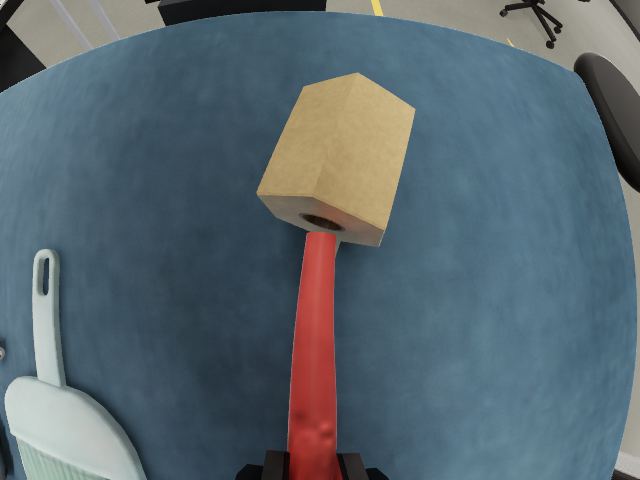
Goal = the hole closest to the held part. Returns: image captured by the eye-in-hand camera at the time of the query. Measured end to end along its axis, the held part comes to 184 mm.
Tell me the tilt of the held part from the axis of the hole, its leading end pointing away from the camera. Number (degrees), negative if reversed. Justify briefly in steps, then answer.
If it were straight, the held part would be seen about 78° from end-on
It's seen about 79° from end-on
Its back end leans 79 - 78 = 1° away from the camera, so its leading end points toward the camera
Final answer: -1
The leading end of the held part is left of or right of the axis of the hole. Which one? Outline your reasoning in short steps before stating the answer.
Leading end at [321, 234], hole at [321, 222]
Gap along the axis ≈ 3.2 mm
Pushed straight in, it lands at [325, 223]
Its miss has a component of 3.3 px right
Scale that way ≈ 3.65 px/mm
Offset = 3.3 / 3.65 = 0.9 mm
Final answer: right
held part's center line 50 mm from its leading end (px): [307, 413]
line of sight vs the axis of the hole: 76 deg
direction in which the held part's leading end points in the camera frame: [0.07, -0.98, 0.17]
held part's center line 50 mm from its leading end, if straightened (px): [263, 405]
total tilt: 14 deg
